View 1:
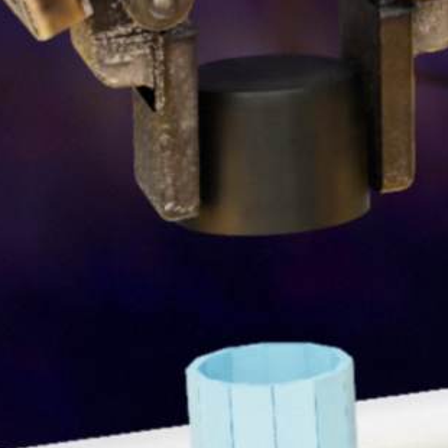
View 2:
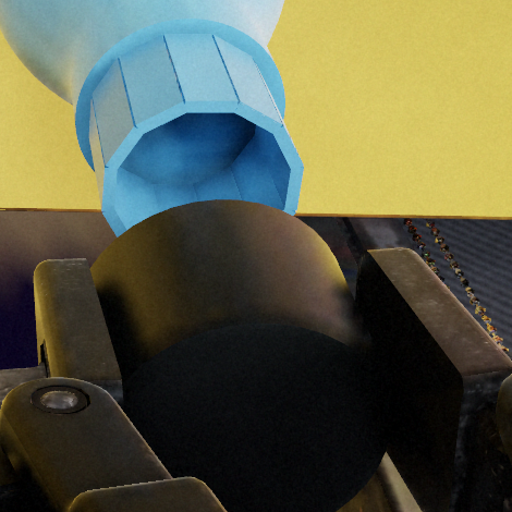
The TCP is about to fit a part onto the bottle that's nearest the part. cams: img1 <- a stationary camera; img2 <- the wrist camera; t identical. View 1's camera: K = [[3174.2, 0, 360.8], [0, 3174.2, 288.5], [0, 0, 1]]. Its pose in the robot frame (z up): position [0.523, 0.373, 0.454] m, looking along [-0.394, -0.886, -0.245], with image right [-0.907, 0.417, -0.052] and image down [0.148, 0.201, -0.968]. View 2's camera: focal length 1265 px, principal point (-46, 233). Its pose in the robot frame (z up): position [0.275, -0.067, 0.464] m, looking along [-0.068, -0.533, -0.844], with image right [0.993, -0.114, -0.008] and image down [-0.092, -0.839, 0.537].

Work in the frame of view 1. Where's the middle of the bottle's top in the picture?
(269, 363)
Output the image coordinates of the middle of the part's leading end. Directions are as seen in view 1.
(272, 212)
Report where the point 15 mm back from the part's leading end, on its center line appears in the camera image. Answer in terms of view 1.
(266, 135)
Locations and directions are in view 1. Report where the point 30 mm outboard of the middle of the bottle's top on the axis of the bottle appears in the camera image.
(259, 211)
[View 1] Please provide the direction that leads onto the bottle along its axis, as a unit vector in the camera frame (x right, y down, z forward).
[0.05, 0.97, 0.24]
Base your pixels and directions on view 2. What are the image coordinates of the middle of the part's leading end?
(208, 313)
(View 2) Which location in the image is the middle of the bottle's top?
(201, 190)
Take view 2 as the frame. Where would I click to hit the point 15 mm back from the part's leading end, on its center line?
(228, 381)
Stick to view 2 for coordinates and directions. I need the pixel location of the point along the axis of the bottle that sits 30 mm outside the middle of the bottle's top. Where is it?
(236, 300)
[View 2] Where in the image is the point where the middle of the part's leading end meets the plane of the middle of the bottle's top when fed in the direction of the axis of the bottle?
(179, 206)
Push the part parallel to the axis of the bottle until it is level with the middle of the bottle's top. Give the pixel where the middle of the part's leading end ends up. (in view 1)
(281, 357)
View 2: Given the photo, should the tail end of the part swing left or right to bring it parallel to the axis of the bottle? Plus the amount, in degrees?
Left, 1 degree
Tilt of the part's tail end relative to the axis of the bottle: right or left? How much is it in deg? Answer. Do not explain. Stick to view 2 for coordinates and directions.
Right, 1 degree
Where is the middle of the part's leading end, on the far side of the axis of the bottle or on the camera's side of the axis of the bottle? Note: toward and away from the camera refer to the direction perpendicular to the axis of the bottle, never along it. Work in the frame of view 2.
Far side
